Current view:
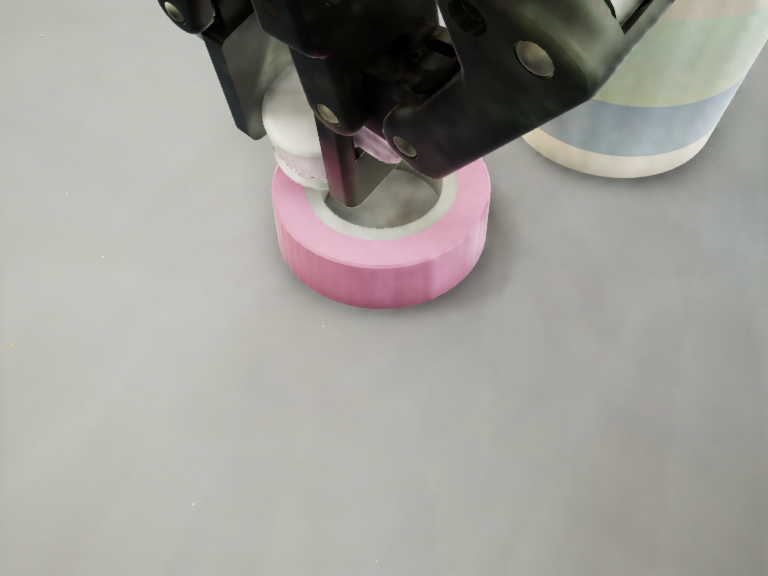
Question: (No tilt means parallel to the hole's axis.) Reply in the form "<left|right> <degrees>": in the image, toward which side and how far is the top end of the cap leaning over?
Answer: left 8

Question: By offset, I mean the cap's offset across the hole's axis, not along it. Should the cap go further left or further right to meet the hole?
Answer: right

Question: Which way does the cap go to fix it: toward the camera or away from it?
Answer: Toward the camera, 10.2 mm.

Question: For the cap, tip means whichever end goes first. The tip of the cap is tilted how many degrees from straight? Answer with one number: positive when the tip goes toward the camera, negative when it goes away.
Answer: -19°

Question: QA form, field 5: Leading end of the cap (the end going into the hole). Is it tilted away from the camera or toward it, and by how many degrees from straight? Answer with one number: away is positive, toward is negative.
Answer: 19°

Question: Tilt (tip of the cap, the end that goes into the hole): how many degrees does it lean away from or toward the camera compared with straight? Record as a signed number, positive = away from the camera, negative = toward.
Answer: 19°
